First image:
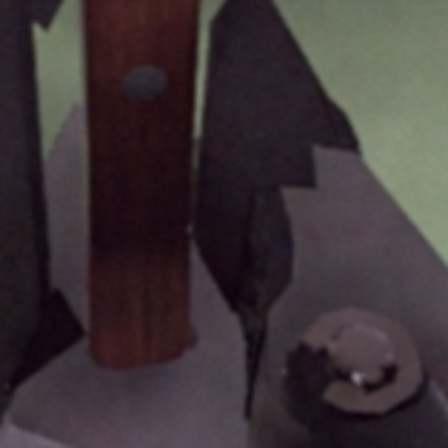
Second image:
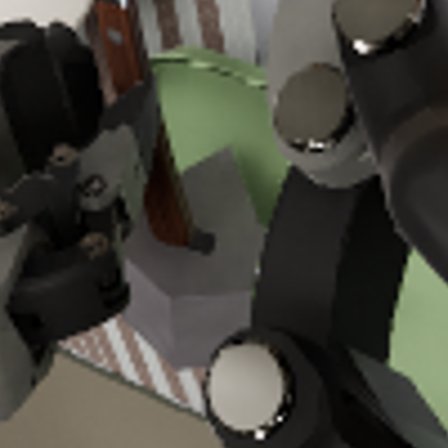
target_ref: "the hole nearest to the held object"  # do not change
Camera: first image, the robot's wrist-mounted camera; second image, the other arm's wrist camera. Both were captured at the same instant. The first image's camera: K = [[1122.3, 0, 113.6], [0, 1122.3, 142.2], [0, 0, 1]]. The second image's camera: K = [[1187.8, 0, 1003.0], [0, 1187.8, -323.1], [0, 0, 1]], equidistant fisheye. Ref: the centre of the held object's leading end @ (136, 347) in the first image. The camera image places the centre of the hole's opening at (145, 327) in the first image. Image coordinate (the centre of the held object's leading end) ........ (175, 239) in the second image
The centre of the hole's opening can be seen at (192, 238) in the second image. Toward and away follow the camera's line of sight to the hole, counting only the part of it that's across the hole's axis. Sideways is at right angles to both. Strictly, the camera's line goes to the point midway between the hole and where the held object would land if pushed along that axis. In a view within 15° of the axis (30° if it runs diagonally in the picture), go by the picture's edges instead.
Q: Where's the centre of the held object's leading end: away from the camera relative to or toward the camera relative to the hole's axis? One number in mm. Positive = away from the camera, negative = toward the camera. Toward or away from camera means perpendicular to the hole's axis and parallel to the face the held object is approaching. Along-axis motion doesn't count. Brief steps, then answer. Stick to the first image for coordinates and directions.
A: The first image: leading end at (136, 347), hole at (145, 327)
The second image: leading end at (175, 239), hole at (192, 238)
Let g be the gap along the axis, d the offset away from the first image's camera, and s the offset to the right in the first image
s ≈ 0.1 mm
In the first image it looks -3.6 mm out along the axis: 0.6 g + 0.8 d = -3.6
In the second image it looks -6.1 mm across the axis (right is positive): 0.8 d + 0.59 s = -6.1
Solving: g = 4.3 mm, d = -7.7 mm
=> -7.7
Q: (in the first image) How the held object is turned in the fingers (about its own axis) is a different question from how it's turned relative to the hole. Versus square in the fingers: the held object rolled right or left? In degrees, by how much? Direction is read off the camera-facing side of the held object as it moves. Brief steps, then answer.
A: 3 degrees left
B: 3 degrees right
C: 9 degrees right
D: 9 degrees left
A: Across its leading end, its midline runs from (95, 353) to (177, 342)
Square in the fingers, that would run from (94, 347) to (178, 348)
So it's rolled about 9° right
=> C
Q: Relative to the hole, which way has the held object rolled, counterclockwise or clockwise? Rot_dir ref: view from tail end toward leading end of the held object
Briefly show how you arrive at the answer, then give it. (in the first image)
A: Across its leading end, its midline runs from (95, 353) to (177, 342)
Matched to the hole, that would run from (96, 357) to (176, 338)
So it's rolled about 7° clockwise
=> clockwise
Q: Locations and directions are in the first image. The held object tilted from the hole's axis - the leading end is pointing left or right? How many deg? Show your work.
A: Leading end at (136, 347)
50 mm back along its center line: (137, 128)
If it were straight, that would be at (230, 139)
The difference has a component of 88.9 px left
At about 7.77 px/mm, that's 88.9 / 7.77 = 11.4 mm
Its tail end leans asin(11.4 / 50) = 13° that way, so its leading end points right
=> 13 degrees right
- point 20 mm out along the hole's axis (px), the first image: (177, 256)
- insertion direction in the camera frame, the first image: [-0.23, 0.67, 0.71]
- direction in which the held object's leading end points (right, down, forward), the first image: [0.01, 0.69, 0.72]
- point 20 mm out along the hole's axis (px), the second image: (191, 201)
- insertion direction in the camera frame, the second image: [-0.37, 0.90, 0.24]
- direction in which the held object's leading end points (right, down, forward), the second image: [-0.14, 0.96, 0.24]
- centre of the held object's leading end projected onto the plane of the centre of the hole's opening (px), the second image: (176, 247)
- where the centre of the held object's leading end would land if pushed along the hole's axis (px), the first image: (130, 361)
